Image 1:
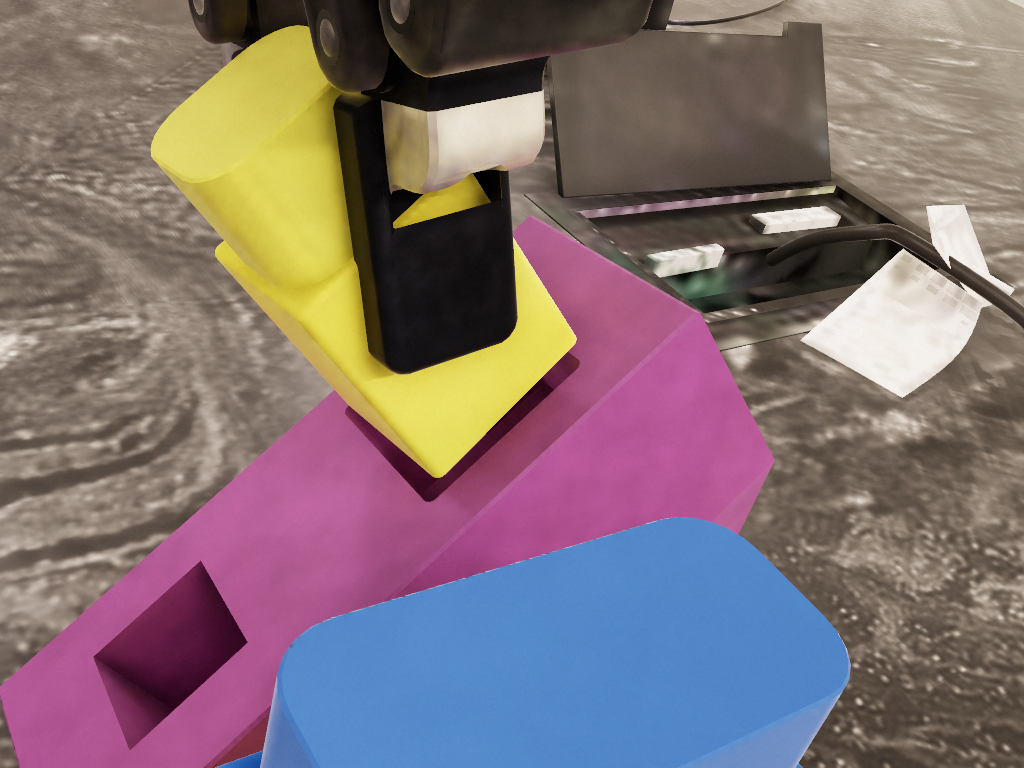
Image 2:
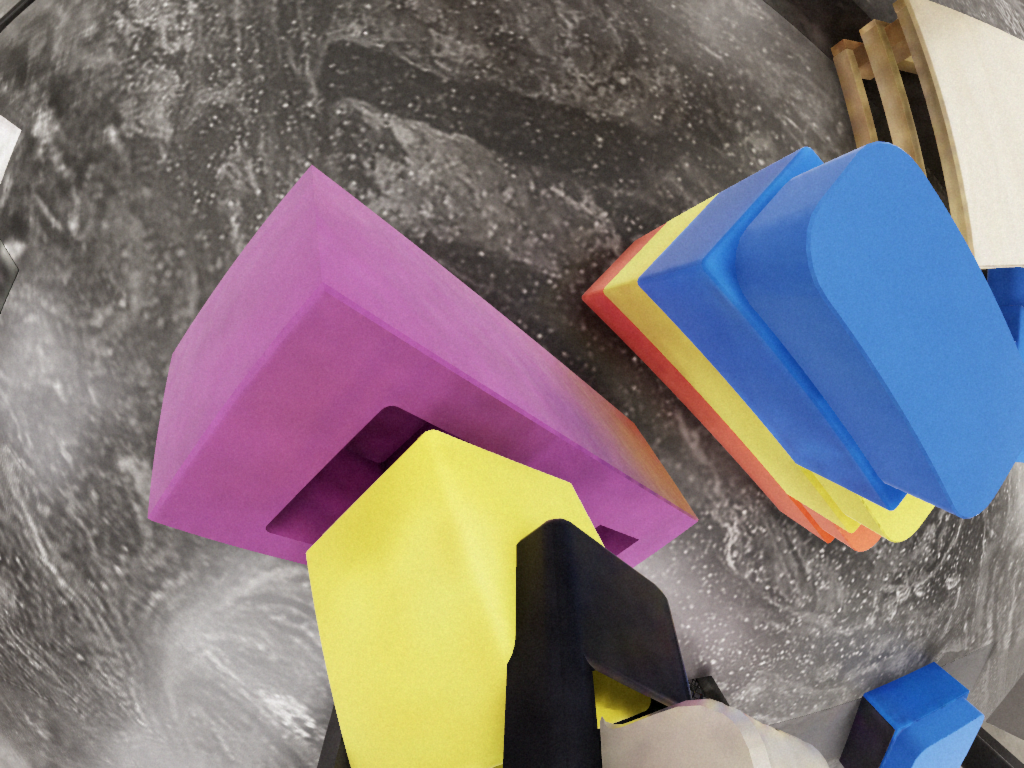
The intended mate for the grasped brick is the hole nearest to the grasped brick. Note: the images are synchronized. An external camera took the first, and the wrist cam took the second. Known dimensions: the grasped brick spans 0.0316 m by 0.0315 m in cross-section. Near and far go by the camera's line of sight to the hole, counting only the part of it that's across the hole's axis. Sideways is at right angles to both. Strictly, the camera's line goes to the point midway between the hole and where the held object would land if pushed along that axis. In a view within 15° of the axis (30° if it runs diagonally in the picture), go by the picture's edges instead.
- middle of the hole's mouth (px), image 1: x=456, y=388
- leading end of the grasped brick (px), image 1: x=457, y=372
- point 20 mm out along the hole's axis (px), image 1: x=398, y=314
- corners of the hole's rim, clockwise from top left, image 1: x=342, y=411, x=479, y=288, x=583, y=363, x=428, y=505
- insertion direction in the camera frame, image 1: [0.44, 0.61, 0.66]
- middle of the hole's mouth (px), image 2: x=400, y=503
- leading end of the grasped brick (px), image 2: x=441, y=520
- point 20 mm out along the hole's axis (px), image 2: x=431, y=608
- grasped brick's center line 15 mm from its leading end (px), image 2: x=471, y=607
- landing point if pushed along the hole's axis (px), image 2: x=427, y=476
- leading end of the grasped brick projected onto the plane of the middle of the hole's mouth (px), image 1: x=482, y=404
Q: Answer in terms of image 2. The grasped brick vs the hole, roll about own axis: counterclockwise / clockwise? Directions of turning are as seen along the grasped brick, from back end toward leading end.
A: counterclockwise
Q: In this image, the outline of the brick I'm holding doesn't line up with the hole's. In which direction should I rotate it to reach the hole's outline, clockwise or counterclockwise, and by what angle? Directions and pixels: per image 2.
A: Clockwise, 4°.
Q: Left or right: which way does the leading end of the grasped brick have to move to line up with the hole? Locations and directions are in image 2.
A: left
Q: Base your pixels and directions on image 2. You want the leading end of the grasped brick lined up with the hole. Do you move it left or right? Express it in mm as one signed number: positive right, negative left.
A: -5.7
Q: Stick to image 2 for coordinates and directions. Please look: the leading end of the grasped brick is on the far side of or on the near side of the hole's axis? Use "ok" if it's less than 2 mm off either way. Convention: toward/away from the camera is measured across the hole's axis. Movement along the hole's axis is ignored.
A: near side
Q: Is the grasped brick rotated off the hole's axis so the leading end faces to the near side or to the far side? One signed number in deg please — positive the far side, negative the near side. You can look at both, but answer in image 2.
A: 0
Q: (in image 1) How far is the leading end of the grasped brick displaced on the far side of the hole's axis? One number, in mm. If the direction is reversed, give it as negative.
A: -7.7
